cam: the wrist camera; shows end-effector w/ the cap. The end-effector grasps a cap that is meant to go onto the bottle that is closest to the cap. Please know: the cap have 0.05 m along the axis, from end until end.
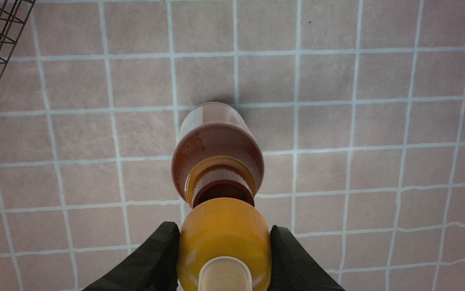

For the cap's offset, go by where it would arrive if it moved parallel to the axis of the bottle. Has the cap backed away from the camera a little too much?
Yes

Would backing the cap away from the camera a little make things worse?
Yes

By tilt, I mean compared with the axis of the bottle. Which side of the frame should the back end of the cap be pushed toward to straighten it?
Right

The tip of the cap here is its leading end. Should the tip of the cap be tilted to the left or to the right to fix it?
The tip should be tilted to the left.

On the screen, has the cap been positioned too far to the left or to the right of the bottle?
It has been positioned too far to the left.

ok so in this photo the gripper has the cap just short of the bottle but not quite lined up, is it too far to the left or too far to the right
too far to the left

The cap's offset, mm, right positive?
-1 mm
